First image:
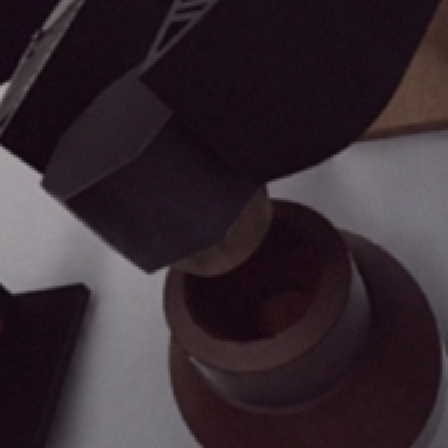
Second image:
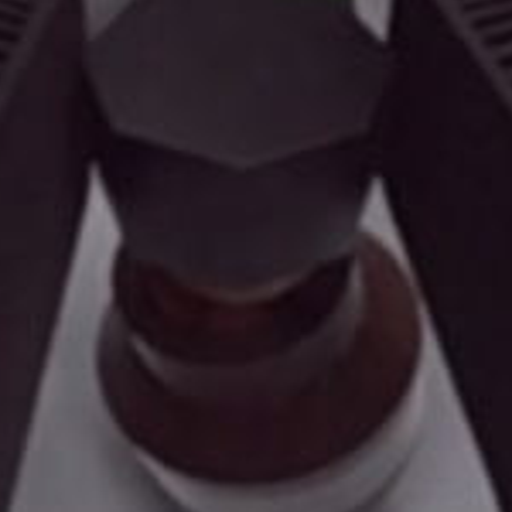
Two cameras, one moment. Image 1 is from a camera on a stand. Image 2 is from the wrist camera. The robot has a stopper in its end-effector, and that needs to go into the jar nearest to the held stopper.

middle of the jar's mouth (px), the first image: [247, 272]
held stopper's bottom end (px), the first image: [223, 228]
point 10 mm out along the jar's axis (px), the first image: [225, 237]
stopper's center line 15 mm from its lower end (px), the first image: [172, 173]
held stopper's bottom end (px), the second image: [237, 241]
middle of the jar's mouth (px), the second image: [229, 256]
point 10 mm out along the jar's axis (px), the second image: [213, 209]
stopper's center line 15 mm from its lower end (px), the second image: [237, 155]
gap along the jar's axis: 8 mm
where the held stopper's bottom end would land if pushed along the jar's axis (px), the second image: [248, 275]
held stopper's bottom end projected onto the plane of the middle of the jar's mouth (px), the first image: [239, 253]

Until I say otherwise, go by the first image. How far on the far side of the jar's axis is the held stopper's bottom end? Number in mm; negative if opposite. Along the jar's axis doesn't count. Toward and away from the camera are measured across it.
4

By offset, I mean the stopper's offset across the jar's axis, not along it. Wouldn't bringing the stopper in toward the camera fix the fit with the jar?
Yes

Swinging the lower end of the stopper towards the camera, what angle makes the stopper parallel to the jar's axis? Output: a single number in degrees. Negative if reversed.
-6

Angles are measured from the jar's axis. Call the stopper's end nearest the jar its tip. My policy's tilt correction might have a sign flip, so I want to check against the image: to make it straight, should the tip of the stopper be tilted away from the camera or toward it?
The tip should be tilted away from the camera.

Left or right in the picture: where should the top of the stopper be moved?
Right

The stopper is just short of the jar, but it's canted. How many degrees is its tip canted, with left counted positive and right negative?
-9°
